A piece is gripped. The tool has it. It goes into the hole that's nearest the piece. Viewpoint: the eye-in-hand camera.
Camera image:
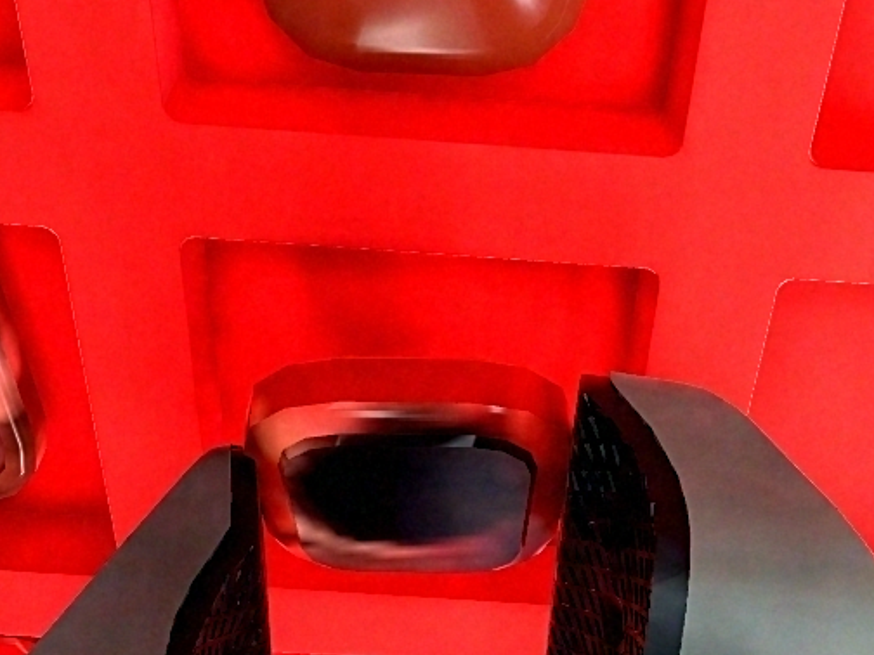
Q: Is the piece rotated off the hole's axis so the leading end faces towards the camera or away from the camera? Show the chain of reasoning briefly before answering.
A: If it were straight, the piece would be seen about 38° from end-on
It's seen about 62° from end-on
Its rear end leans 62 - 38 = 24° away from the camera, so its leading end points towards the camera
So: Towards

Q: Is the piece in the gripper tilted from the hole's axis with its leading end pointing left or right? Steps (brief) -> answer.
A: Leading end at (411, 436)
10 mm back along its center line: (409, 520)
If it were straight, that would be at (407, 496)
The difference has a component of 2.9 px right
At about 9.67 px/mm, that's 2.9 / 9.67 = 0.3 mm
Its rear end leans asin(0.3 / 10) = 2° that way, so its leading end points left
So: Left

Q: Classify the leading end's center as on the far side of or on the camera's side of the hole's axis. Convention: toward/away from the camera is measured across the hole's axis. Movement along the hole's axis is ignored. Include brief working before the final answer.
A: Leading end at (411, 436), hole at (416, 444)
Gap along the axis ≈ 9.8 mm
Pushed straight in, it lands at (414, 384)
Its miss has a component of 60.4 px towards the camera
Scale that way ≈ 6.83 px/mm
Offset = 60.4 / 6.83 = 8.8 mm
So: Camera's side
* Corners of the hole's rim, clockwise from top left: (177, 238), (669, 260), (606, 609), (214, 591)
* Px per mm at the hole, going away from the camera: 6.6
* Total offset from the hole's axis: 8.9 mm
